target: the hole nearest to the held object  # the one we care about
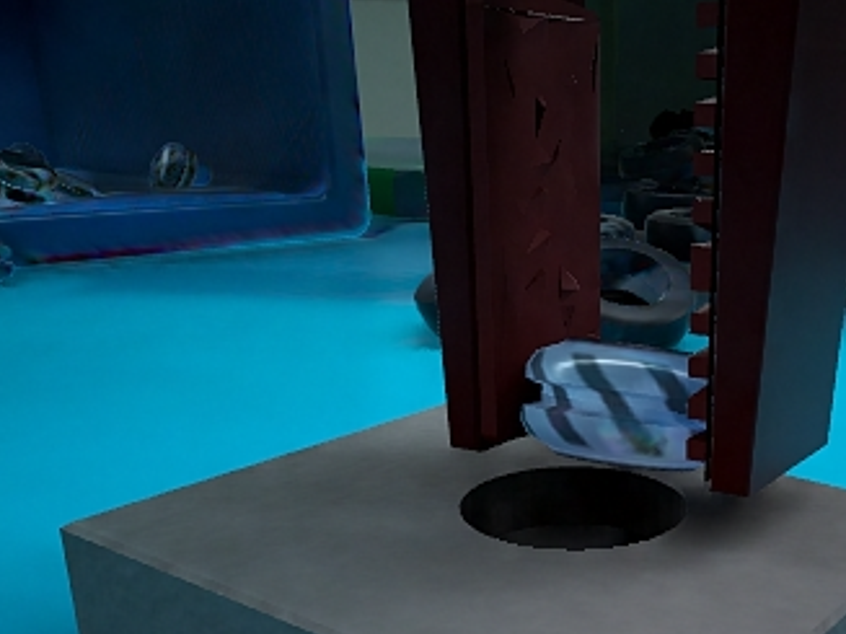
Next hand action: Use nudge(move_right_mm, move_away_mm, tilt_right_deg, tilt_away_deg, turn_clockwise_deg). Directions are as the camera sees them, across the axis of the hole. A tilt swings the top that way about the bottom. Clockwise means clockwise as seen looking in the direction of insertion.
nudge(-5.2, -1.6, -7, -15, 0)

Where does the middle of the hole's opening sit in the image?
(574, 504)

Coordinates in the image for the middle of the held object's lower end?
(623, 461)

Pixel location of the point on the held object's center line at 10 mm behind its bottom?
(636, 366)

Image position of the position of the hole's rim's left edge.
(459, 503)

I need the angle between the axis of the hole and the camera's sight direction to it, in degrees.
68°

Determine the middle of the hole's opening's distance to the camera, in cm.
11.7 cm

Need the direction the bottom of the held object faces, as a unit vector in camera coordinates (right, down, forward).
[-0.13, 0.99, 0.11]

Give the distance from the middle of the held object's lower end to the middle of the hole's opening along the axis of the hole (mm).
4.3 mm

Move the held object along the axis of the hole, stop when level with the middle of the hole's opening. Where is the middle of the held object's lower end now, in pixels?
(623, 499)

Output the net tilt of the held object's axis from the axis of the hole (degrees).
16°
